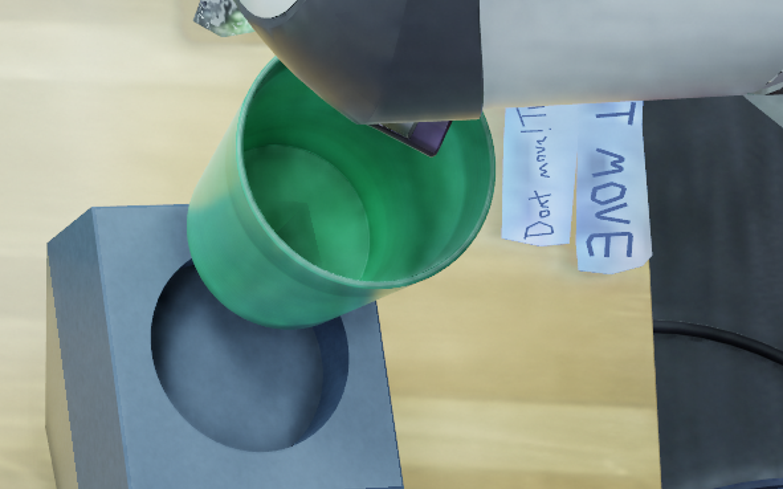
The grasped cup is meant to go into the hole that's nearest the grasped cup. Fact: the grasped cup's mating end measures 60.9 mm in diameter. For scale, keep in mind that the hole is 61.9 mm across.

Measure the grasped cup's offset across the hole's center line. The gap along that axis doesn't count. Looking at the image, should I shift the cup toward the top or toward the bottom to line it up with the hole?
Shift it toward the bottom of the image.
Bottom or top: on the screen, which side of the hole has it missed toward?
top
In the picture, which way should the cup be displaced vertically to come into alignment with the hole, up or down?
Down
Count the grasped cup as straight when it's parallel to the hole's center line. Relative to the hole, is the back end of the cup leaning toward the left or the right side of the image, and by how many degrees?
Toward the left side, 6 degrees
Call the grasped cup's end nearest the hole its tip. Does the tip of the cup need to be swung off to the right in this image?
No.
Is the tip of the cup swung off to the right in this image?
Yes.
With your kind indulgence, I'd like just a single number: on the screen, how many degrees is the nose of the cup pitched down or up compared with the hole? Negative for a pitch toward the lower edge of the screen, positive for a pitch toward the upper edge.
+2°
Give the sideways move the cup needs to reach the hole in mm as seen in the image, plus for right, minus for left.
-6.4 mm
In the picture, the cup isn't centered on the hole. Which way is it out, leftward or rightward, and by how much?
Rightward, 6.4 mm
